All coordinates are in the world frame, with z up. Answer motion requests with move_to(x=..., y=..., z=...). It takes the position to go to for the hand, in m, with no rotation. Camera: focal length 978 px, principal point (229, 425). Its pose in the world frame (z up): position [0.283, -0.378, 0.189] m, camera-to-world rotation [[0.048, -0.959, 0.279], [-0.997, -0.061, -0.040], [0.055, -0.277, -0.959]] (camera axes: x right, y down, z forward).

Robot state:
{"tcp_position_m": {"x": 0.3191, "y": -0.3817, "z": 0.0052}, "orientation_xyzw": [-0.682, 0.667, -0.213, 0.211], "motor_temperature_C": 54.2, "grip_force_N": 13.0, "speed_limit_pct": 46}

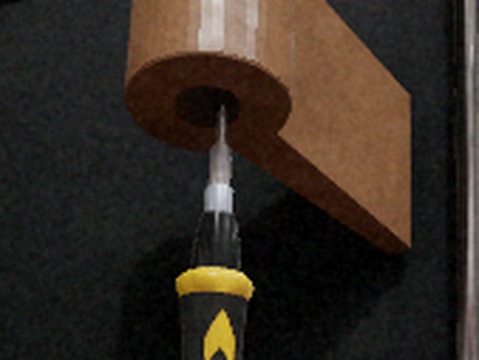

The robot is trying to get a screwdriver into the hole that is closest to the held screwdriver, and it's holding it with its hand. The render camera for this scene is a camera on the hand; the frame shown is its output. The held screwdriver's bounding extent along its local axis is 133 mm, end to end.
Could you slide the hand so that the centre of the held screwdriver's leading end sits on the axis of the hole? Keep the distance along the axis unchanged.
move_to(x=0.3191, y=-0.3788, z=0.0026)
